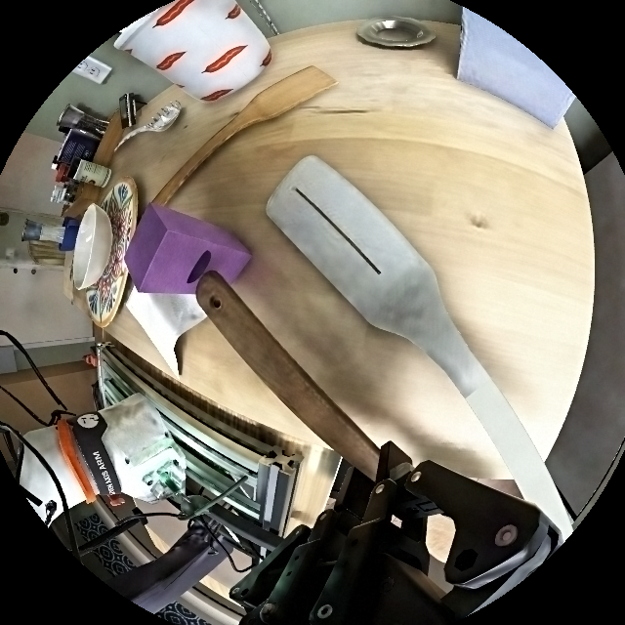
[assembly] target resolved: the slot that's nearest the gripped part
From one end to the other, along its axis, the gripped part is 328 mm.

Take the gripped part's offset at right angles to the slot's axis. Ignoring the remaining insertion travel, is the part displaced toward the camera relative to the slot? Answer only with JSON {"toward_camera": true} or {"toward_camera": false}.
{"toward_camera": false}
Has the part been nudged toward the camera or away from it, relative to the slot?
Away from it
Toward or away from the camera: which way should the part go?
Toward the camera
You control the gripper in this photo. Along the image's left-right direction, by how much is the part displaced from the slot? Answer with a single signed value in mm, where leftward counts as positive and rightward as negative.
+3.1 mm
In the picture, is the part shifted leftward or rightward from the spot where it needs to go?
It's shifted leftward.
